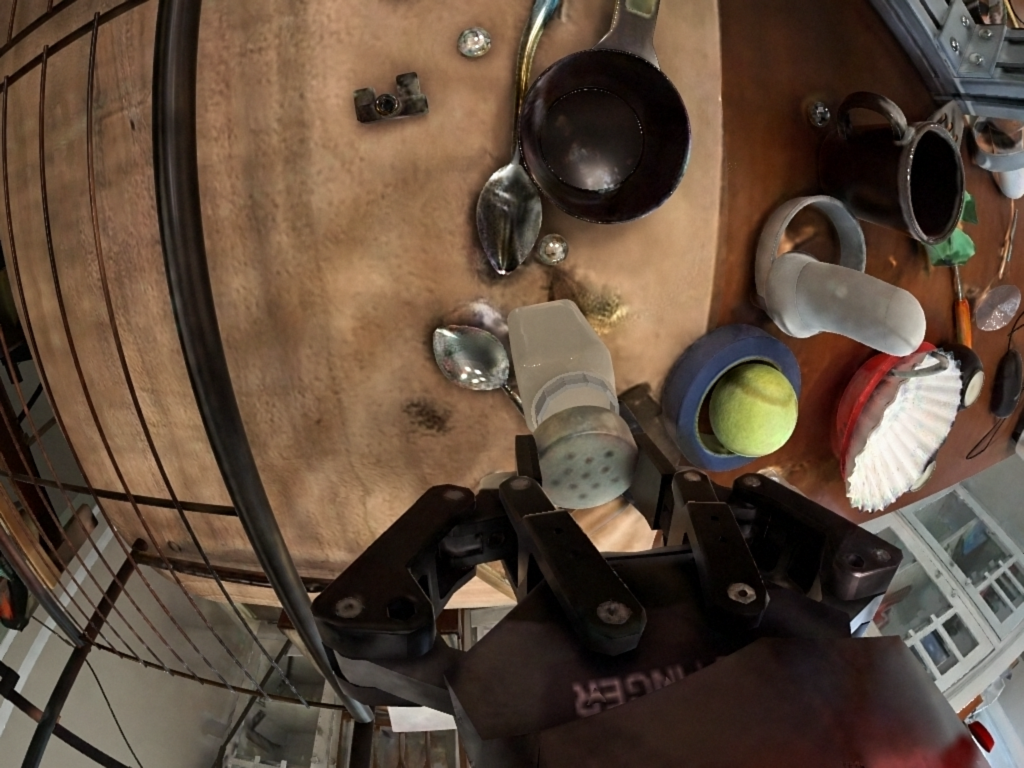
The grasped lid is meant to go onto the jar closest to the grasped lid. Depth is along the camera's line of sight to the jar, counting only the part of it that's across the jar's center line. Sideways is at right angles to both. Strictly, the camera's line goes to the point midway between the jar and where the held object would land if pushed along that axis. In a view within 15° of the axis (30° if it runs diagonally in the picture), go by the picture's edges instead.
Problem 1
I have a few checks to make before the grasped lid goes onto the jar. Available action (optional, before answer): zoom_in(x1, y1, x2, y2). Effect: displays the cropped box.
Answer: zoom_in(500, 340, 680, 520)
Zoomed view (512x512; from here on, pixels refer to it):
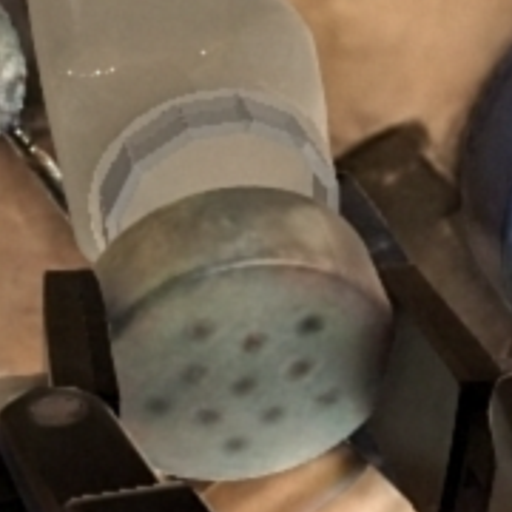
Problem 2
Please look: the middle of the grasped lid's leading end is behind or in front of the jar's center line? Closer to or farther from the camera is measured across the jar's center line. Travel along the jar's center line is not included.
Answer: behind
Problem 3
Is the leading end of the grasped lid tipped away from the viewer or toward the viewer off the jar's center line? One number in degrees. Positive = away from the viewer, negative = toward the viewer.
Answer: -4
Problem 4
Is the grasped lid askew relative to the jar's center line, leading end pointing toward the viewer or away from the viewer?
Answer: toward
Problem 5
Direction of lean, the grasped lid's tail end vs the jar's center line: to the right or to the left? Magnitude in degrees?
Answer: left, 3°
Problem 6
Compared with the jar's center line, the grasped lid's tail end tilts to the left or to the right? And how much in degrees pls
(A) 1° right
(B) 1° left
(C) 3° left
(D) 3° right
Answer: C
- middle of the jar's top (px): [225, 229]
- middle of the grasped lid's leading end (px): [225, 302]
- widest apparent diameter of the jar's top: 239 px
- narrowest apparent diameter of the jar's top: 198 px
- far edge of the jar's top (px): [258, 319]
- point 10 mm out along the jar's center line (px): [240, 267]
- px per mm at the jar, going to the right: 6.9
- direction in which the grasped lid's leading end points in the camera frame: [-0.05, -0.53, 0.85]
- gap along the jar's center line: 14.2 mm
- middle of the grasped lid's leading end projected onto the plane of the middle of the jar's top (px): [206, 247]
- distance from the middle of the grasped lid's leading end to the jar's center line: 4.0 mm
